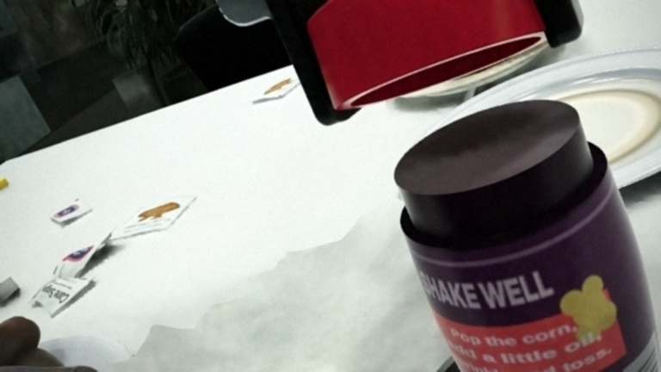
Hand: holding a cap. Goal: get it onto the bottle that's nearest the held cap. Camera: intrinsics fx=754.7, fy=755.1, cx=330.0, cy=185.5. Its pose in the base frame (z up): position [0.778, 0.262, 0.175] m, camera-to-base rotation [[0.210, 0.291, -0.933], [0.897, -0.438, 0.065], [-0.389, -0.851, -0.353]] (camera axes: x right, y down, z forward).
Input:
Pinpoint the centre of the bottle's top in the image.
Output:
(482, 144)
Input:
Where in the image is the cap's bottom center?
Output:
(443, 73)
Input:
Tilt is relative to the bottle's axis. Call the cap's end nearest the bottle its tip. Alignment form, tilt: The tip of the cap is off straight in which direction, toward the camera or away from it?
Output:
The tip is off straight by 21° toward the camera.
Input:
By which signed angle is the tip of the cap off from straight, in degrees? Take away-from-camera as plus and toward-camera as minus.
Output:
-21°
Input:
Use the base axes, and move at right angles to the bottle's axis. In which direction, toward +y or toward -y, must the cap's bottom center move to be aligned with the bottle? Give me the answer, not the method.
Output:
+y
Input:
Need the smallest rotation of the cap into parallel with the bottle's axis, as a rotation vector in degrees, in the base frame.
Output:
[8, 20, 0]
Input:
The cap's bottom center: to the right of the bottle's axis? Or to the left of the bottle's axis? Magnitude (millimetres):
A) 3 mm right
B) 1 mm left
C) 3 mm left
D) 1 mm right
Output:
C
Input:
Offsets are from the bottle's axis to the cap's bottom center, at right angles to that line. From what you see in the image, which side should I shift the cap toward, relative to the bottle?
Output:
The right
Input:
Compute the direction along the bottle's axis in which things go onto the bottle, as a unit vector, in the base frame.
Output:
[0.00, 0.00, -1.00]
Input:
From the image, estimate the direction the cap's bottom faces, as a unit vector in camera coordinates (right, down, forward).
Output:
[0.32, 0.95, 0.00]
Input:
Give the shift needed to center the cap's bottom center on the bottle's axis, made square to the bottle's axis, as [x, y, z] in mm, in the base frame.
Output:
[2.2, 2.1, 0.0]
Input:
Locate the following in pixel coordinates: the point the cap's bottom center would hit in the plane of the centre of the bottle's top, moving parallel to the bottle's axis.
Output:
(470, 145)
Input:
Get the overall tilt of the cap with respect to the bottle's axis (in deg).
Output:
21
